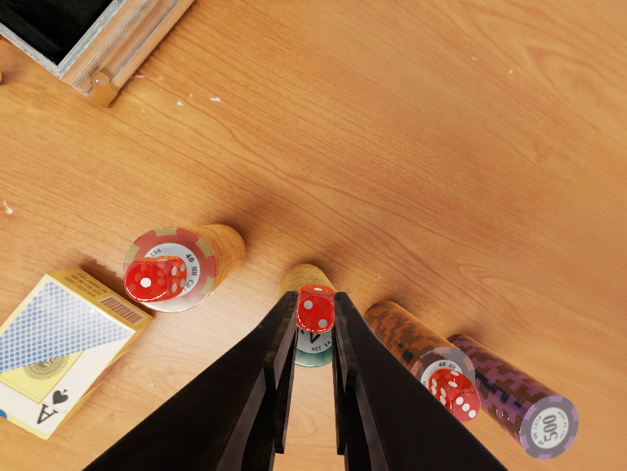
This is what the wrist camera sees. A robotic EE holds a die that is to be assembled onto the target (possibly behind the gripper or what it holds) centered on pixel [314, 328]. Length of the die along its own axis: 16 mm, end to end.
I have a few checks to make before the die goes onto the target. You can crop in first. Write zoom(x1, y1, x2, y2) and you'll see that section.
zoom(130, 180, 410, 460)
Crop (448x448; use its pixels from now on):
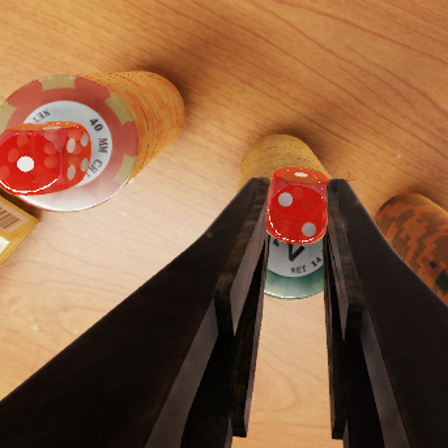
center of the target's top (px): (295, 238)
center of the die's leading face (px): (297, 192)
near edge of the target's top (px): (278, 177)
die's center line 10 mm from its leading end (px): (297, 205)
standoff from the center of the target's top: 2.6 mm
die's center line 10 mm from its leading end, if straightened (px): (302, 206)
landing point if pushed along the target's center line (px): (296, 189)
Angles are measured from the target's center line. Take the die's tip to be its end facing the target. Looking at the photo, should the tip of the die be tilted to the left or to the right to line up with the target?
To the left.
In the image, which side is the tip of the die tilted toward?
Right
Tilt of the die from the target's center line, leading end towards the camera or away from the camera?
away
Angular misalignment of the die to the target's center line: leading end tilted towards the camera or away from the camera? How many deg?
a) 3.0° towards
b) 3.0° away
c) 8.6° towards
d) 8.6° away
b
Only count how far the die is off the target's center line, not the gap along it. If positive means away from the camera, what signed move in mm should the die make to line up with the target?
+14.6 mm
